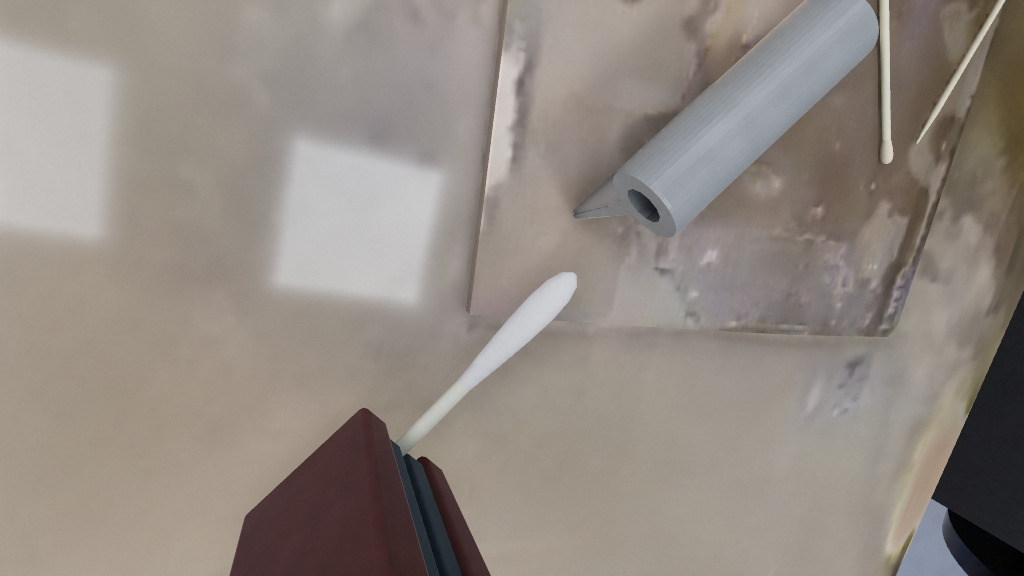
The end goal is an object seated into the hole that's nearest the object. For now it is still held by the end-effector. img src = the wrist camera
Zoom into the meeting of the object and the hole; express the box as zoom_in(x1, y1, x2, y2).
zoom_in(360, 110, 710, 460)
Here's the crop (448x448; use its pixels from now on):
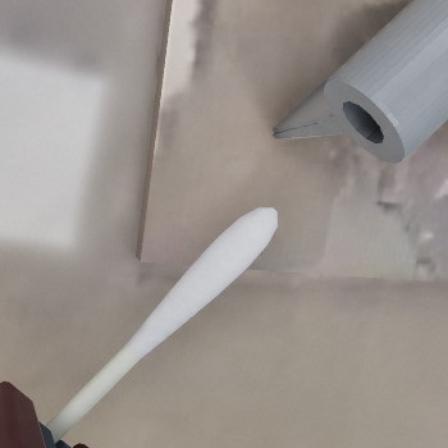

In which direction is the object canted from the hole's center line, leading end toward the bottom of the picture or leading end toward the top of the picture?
Up

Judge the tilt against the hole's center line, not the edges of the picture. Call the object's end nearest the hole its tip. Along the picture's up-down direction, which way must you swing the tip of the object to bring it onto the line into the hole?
Downward

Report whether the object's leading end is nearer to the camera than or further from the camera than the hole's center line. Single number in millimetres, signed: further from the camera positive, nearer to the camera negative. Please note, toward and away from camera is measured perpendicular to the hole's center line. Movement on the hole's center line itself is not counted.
2

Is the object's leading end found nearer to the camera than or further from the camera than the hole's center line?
Further

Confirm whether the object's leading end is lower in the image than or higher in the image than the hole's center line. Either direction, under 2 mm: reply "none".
none

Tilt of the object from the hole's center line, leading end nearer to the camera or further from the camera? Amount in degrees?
Further, 4 deg
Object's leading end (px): (274, 210)
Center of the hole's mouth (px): (362, 122)
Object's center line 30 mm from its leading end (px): (84, 401)
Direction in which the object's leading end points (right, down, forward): [0.70, -0.69, 0.15]
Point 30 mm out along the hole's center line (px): (167, 303)
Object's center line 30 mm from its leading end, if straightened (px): (79, 391)
